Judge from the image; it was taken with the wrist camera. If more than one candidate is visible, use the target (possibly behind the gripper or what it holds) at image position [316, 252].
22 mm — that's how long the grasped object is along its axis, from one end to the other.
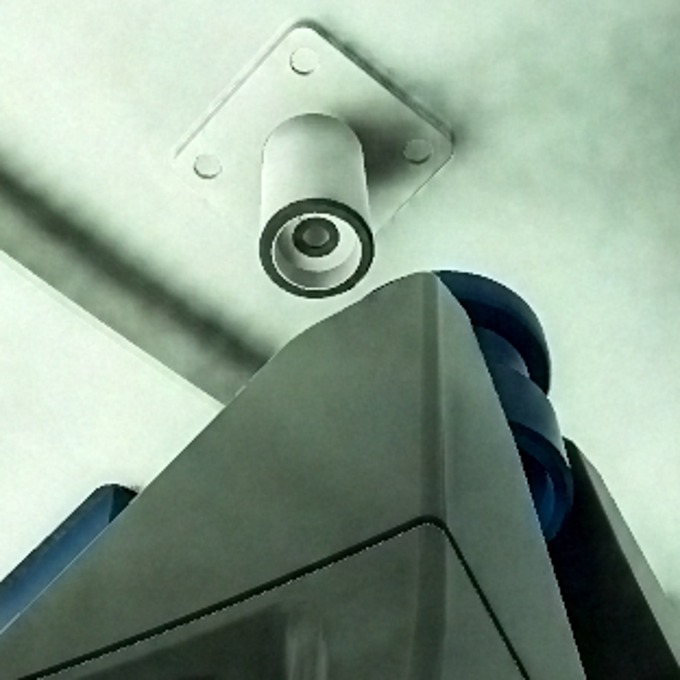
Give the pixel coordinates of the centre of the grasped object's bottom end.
(438, 357)

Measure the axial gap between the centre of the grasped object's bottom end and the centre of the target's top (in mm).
9.5

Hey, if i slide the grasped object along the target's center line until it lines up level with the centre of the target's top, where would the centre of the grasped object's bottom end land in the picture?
(424, 284)

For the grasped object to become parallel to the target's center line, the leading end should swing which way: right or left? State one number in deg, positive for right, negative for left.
-1.2

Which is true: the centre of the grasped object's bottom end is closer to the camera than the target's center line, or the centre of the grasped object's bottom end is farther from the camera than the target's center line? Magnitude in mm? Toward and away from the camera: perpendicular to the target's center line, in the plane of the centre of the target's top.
3.8 mm farther

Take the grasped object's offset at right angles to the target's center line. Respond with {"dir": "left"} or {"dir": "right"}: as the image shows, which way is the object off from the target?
{"dir": "right"}

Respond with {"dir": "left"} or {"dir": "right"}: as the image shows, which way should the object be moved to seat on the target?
{"dir": "left"}
